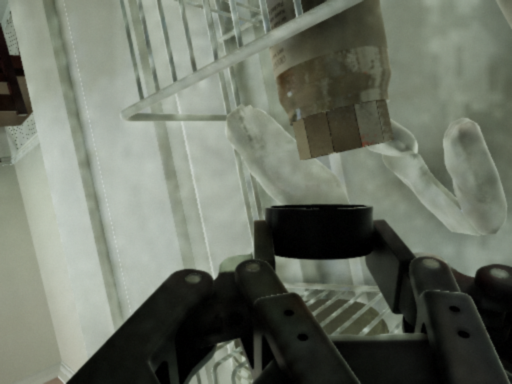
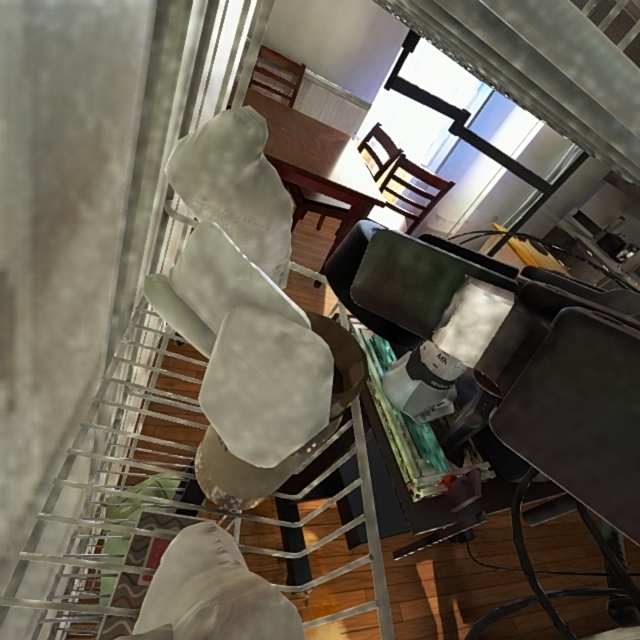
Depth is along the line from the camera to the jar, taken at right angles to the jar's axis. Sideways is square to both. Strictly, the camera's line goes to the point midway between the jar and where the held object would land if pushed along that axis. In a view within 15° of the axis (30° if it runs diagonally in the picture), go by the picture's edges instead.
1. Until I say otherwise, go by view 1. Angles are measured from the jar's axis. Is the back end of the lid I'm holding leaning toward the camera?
Yes.
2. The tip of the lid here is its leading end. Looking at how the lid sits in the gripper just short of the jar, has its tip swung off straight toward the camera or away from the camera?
Its tip has swung 5° away from the camera.
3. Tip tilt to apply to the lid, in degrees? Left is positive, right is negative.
+10°
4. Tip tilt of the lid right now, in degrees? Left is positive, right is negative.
-10°
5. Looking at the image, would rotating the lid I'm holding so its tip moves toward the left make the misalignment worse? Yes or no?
No
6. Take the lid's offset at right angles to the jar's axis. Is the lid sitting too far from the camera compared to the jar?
No
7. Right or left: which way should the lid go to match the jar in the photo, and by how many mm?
Right, 15.8 mm
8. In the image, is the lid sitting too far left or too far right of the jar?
Left
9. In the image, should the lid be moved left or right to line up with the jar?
Right
